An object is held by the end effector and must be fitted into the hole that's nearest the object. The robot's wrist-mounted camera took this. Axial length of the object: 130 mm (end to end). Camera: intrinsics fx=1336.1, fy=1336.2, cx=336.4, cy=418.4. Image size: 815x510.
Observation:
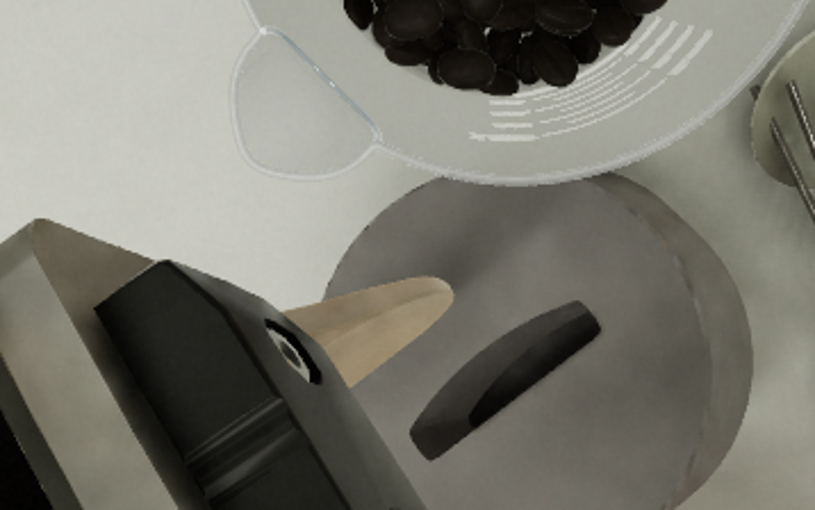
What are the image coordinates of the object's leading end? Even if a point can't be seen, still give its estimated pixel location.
(384, 352)

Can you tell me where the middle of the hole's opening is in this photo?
(496, 376)

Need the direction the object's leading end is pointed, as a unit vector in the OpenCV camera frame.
[0.30, -0.05, 0.95]

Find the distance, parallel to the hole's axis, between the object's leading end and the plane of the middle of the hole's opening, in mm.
27.5 mm

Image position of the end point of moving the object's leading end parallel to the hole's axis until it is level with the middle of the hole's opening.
(452, 345)

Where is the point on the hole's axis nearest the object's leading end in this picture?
(434, 387)

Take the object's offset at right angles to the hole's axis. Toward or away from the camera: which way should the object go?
Toward the camera

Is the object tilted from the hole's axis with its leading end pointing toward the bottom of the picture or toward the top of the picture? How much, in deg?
1° down

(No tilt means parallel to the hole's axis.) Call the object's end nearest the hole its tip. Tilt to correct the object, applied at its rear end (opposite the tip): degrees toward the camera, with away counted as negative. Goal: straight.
-7°

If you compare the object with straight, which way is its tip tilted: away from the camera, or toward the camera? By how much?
Away from the camera, 7 degrees
